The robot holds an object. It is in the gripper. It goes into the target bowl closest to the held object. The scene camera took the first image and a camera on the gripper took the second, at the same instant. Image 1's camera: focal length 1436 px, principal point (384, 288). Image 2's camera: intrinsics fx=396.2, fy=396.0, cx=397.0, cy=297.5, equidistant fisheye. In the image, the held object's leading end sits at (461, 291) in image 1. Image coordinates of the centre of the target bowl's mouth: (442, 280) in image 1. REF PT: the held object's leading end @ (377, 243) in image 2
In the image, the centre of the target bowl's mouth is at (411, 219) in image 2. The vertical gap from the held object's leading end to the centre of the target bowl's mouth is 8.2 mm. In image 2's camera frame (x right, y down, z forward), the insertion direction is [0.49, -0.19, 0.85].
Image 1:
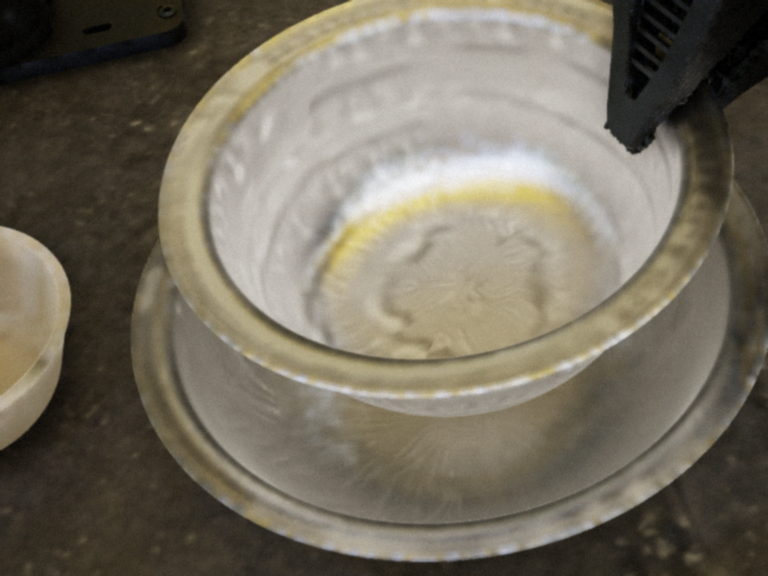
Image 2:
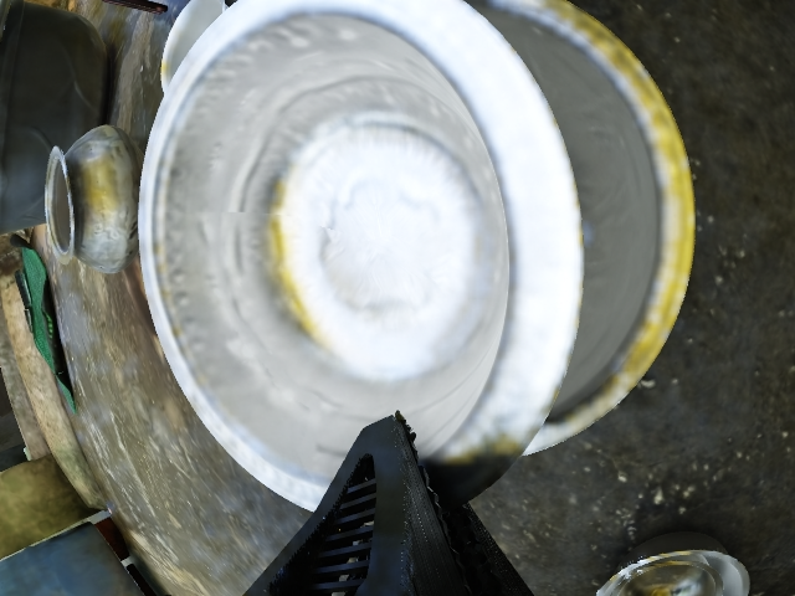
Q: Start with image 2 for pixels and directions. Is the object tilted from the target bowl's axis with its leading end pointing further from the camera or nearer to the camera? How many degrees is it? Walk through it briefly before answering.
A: If it were straight, the object would be seen about 33° from end-on
It's seen about 34° from end-on
Its rear end leans 34 - 33 = 1° further from the camera, so its leading end points nearer to the camera
Answer: Nearer, 1°

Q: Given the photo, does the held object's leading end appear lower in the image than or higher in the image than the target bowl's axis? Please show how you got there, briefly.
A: Leading end at (377, 243), target bowl at (411, 219)
Gap along the axis ≈ 8.2 mm
Pushed straight in, it lands at (387, 241)
Its miss has a component of 20.2 px toward the bottom of the picture
Scale that way ≈ 2.35 px/mm
Offset = 20.2 / 2.35 = 8.6 mm
Answer: Lower

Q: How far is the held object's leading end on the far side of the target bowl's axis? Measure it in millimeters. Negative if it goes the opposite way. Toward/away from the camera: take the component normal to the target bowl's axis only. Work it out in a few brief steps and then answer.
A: Image 2: leading end at (377, 243), target bowl at (411, 219)
Image 1: leading end at (461, 291), target bowl at (442, 280)
Let g be the gap along the axis, d the offset away from image 2's camera, and s the offset downward in image 2
s ≈ 8.6 mm
In image 2 it looks 14.2 mm out along the axis: 0.46 g + 0.89 d - 0.05 s = 14.2
In image 1 it looks -4.8 mm out along the axis: 0.67 g - 0.73 d - 0.16 s = -4.8
Solving: g = 8.2 mm, d = 12.2 mm
Answer: +12.2
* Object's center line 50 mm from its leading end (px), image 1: (444, 190)
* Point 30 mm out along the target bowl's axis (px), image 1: (432, 221)
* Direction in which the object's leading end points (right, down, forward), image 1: [0.15, 0.64, 0.76]
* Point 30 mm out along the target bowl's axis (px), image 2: (371, 221)
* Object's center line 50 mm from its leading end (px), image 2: (289, 255)
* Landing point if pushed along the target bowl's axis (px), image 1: (463, 307)
